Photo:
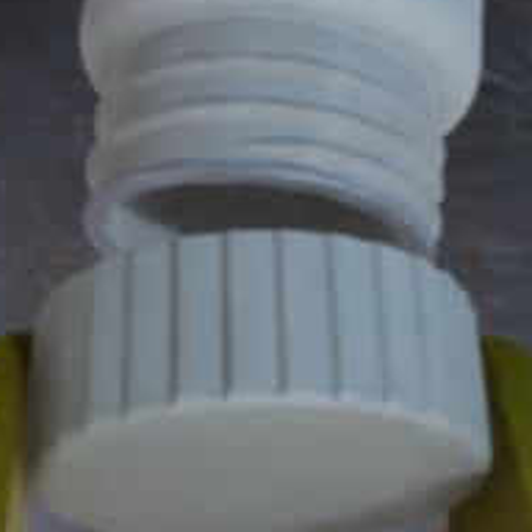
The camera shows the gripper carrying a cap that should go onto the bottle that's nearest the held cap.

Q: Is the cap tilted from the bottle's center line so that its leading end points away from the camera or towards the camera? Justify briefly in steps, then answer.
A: Leading end at (256, 335)
10 mm back along its center line: (258, 436)
If it were straight, that would be at (244, 439)
The difference has a component of 3.0 px towards the camera
At about 2.63 px/mm, that's 3.0 / 2.63 = 1.1 mm
Its back end leans asin(1.1 / 10) = 6° that way, so its leading end points away from the camera
Final answer: away
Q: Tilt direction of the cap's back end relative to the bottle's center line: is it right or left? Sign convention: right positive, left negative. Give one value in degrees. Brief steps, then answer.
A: Leading end at (256, 335)
10 mm back along its center line: (258, 436)
If it were straight, that would be at (244, 439)
The difference has a component of 14.1 px right
At about 10.9 px/mm, that's 14.1 / 10.9 = 1.3 mm
Its back end leans asin(1.3 / 10) = 7° that way, so its leading end points left
Final answer: 7
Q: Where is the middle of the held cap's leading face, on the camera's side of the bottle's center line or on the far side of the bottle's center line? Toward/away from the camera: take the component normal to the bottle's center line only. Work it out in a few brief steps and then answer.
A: Leading end at (256, 335), bottle at (256, 249)
Gap along the axis ≈ 9.9 mm
Pushed straight on, it lands at (266, 239)
Its miss has a component of 10.5 px towards the camera
Scale that way ≈ 3.75 px/mm
Offset = 10.5 / 3.75 = 2.8 mm
Final answer: camera's side
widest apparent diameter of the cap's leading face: 440 px
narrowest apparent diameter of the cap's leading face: 185 px
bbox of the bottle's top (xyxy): [82, 172, 435, 310]
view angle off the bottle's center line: 68 degrees
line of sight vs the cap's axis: 66 degrees
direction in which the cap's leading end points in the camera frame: [-0.03, -0.83, 0.56]
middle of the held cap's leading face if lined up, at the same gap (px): (245, 343)
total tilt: 10 degrees
